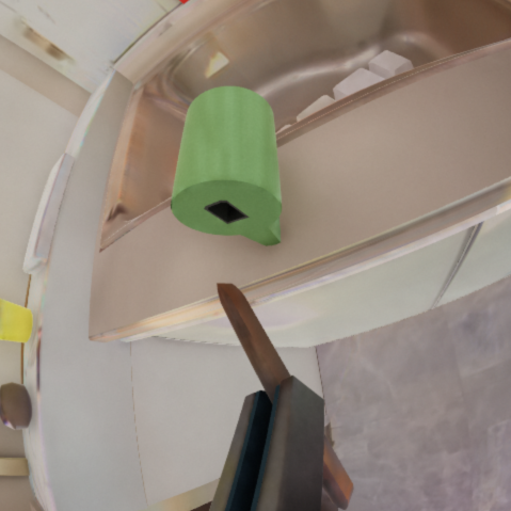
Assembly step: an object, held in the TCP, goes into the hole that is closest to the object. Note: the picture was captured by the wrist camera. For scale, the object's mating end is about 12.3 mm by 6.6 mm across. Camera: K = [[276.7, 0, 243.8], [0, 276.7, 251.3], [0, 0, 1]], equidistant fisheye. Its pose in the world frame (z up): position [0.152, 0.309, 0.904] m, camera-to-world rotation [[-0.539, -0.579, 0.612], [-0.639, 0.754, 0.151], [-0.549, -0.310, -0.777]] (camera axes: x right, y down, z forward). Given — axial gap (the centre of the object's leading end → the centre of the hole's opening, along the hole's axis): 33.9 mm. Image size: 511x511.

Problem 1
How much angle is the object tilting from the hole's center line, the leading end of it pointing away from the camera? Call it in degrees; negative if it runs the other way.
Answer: 5
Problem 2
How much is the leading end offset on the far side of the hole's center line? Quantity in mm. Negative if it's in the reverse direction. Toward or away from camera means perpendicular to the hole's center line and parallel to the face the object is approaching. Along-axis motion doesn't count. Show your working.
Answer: Leading end at [224, 283], hole at [226, 212]
Gap along the axis ≈ 33.9 mm
Pushed straight in, it lands at [226, 212]
Its miss has a component of 0.1 px farther from the camera
Scale that way ≈ 1.06 px/mm
Offset = 0.1 / 1.06 = 0.1 mm
So: 0.1
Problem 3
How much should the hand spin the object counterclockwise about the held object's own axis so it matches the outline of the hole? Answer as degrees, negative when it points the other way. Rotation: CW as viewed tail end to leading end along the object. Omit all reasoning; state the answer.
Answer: 0
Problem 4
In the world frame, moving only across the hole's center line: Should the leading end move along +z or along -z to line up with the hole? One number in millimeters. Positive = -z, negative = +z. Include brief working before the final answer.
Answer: Move right ≈ 0.0 mm, along [-0.51, -0.61, -0.61]
Move farther from the camera ≈ -0.1 mm, along [0.39, 0.47, -0.79]
z: 0.0 × -0.61 + -0.1 × -0.79 = 0.1 mm
So: -0.1
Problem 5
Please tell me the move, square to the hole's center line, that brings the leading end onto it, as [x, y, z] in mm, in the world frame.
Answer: [-0.1, -0.1, 0.1]
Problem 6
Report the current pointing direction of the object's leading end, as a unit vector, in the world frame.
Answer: [0.94, -0.26, 0.22]
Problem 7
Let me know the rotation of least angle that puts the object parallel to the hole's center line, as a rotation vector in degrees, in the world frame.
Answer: [8, 10, -24]
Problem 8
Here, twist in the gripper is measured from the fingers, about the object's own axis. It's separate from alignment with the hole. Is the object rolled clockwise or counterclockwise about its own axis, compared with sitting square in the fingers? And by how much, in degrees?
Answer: 5° clockwise
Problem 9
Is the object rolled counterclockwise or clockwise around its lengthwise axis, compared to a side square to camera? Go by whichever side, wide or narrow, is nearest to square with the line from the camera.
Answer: Counterclockwise
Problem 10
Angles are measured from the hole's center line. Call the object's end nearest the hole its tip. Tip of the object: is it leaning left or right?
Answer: Left.
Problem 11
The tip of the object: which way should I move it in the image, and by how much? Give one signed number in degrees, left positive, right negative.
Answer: -27°
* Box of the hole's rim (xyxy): [207, 202, 244, 222]
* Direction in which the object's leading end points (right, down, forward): [-0.46, -0.81, 0.36]
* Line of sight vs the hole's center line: 60°
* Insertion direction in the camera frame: [0.00, -0.93, 0.37]
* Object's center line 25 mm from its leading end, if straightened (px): [223, 343]
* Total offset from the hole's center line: 0.1 mm
